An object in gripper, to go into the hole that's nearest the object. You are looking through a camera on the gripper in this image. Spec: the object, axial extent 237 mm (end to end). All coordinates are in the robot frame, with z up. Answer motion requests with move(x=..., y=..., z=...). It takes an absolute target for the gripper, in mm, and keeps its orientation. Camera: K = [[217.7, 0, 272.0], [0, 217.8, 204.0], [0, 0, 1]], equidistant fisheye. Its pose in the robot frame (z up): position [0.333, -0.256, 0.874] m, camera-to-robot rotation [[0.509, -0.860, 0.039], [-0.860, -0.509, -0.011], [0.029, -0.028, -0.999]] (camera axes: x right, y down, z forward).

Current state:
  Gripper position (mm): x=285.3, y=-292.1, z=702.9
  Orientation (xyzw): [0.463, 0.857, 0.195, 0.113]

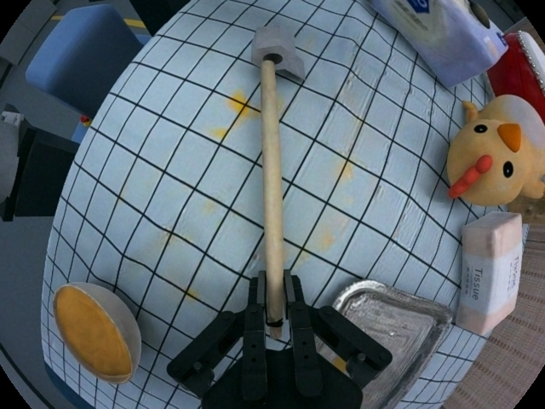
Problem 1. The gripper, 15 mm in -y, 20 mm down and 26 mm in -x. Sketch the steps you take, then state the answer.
Now at x=285.3, y=-292.1, z=702.9
Move by x=-26.0, y=-15.0, z=-20.0
x: 285.3 - 26.0 = 259.3
y: -292.1 - 15.0 = -307.1
z: 702.9 - 20.0 = 682.9
Answer: move(x=259.3, y=-307.1, z=682.9)
